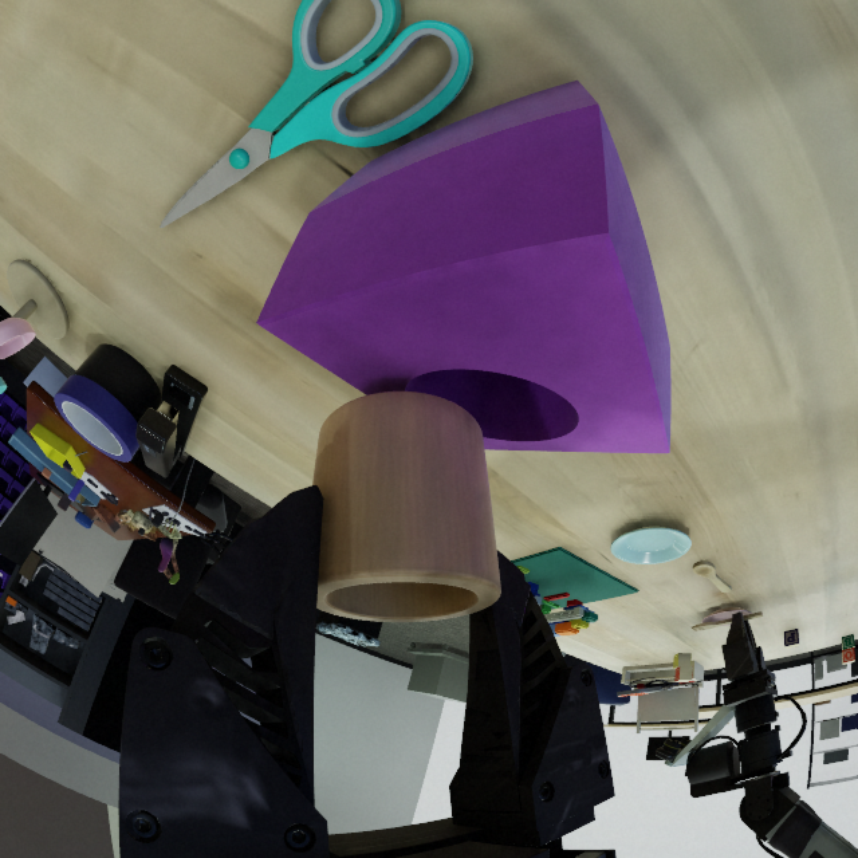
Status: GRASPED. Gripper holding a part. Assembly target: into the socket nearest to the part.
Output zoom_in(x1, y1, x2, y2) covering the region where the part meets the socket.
zoom_in(160, 230, 620, 690)
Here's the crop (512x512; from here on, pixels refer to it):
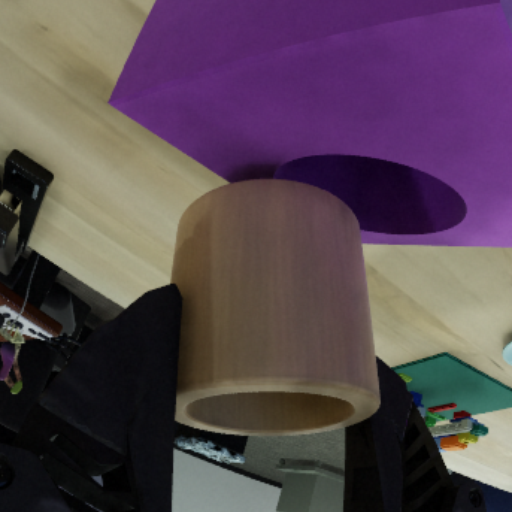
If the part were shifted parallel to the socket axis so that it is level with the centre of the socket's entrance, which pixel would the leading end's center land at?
(279, 193)
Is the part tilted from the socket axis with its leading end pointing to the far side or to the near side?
Far side
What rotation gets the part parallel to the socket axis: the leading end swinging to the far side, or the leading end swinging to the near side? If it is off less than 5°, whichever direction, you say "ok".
Near side
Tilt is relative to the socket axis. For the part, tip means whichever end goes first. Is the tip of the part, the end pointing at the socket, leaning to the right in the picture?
No
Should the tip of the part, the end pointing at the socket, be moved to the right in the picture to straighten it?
Yes
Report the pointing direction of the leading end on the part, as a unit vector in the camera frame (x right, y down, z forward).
[-0.04, -0.80, 0.60]
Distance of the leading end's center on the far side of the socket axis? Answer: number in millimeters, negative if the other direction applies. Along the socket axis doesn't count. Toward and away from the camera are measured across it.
+11
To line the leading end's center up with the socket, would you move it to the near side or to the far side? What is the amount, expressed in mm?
Near side, 11 mm
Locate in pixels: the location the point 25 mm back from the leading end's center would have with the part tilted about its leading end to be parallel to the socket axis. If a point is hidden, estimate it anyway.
(250, 314)
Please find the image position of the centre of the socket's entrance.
(368, 201)
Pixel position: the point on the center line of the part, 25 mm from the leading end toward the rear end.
(268, 308)
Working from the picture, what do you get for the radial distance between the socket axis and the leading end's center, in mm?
30 mm
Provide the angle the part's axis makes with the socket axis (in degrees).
24°
